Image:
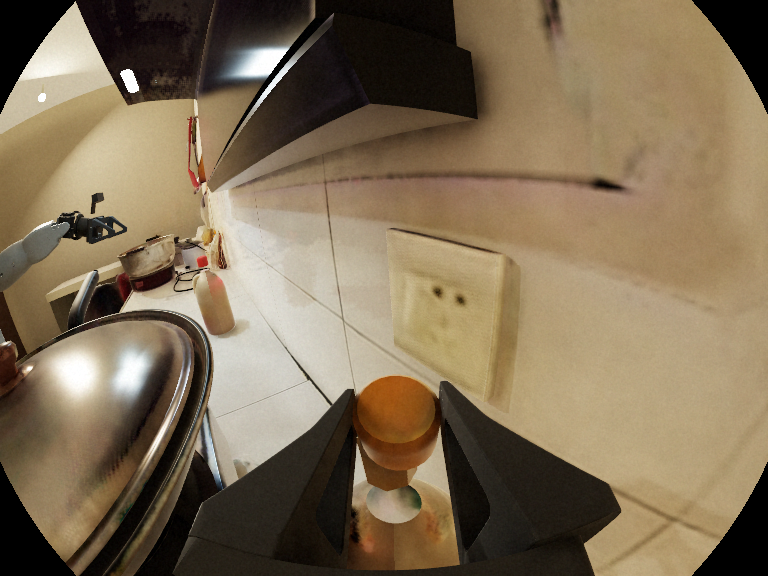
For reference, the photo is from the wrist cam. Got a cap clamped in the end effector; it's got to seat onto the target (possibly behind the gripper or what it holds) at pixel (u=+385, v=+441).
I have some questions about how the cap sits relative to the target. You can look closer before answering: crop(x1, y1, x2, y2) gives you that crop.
crop(340, 350, 500, 510)
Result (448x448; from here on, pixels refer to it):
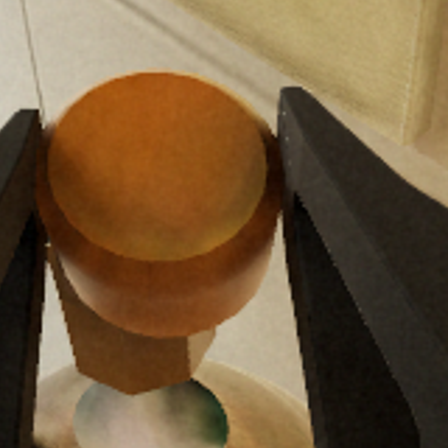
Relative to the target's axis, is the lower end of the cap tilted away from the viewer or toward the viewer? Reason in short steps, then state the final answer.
If it were straight, the cap would be seen about 39° from end-on
It's seen about 21° from end-on
Its top leans 39 - 21 = 18° toward the viewer, so its lower end points away from the viewer
So: away
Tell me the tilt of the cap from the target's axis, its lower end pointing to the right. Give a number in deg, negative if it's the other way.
-2
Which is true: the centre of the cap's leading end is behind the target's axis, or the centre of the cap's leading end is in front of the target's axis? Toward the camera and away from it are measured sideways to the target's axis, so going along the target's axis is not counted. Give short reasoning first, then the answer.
Lower end at [165, 239], target at [128, 254]
Gap along the axis ≈ 7.0 mm
Pushed straight on, it lands at [167, 265]
Its miss has a component of 14.0 px toward the viewer
Scale that way ≈ 4.58 px/mm
Offset = 14.0 / 4.58 = 3.1 mm
So: in front
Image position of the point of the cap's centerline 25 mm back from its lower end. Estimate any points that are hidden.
[168, 173]
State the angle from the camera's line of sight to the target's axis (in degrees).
38°
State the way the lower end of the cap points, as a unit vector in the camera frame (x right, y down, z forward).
[0.02, 0.77, 0.64]
